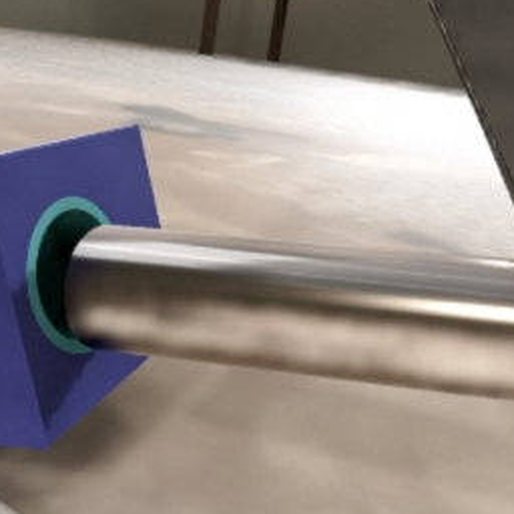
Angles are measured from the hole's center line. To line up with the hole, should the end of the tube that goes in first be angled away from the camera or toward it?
toward

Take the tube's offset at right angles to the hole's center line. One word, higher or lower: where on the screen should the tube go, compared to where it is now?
higher

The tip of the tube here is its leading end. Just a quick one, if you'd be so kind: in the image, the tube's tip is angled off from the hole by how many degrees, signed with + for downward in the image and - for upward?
-7.6°

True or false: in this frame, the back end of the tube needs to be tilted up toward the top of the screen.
True

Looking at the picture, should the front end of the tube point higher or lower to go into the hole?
lower

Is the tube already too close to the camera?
No
